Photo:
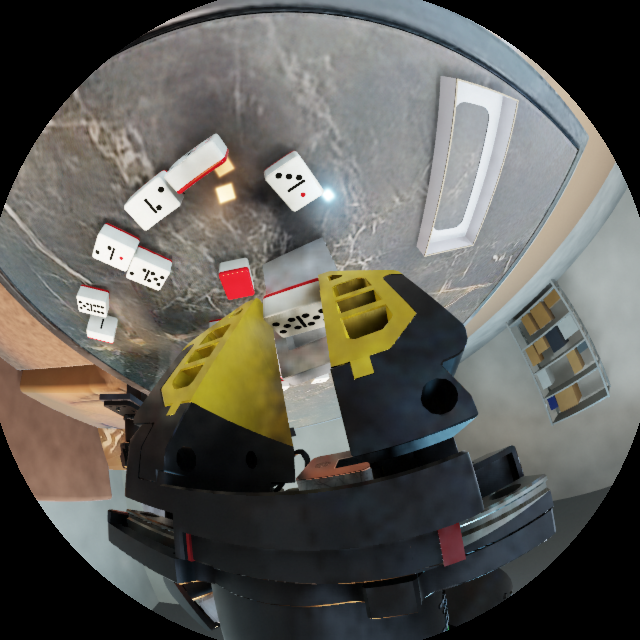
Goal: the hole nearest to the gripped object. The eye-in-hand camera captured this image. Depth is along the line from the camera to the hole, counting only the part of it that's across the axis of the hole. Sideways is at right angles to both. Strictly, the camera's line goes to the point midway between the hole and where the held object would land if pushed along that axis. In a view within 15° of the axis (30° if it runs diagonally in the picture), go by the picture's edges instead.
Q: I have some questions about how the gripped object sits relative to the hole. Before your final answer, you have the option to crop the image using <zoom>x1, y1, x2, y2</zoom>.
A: <zoom>260, 260, 390, 390</zoom>
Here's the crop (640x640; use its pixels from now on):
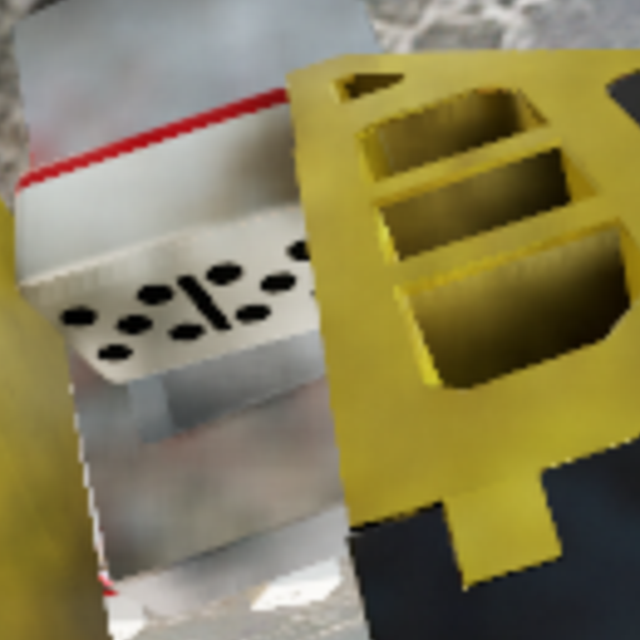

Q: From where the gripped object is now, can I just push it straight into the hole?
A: Not yet. Twist the gripped object 7° anticlockwise, as seen from its rear end. Move the gripped object 0.40 cm away from the viewer. Then push it straight in.

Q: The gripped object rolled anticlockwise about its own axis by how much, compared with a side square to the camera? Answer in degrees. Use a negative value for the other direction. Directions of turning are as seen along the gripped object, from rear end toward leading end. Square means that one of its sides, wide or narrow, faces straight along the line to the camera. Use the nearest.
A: -23

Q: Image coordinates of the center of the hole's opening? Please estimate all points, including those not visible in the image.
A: (256, 327)

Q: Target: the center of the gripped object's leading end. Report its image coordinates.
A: (236, 297)

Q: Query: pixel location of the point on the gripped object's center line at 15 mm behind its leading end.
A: (181, 222)

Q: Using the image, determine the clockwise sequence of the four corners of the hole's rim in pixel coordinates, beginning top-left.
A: (112, 317), (370, 209), (418, 337), (141, 448)

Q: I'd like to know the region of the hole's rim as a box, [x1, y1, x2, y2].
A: [112, 209, 418, 448]

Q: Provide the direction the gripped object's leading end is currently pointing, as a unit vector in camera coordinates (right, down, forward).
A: [0.29, 0.46, 0.84]

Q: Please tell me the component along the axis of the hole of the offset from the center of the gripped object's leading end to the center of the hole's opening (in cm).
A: 1.33

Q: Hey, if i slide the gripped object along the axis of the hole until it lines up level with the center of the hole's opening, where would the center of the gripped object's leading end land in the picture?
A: (277, 349)

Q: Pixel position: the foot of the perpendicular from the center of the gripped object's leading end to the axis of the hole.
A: (213, 274)
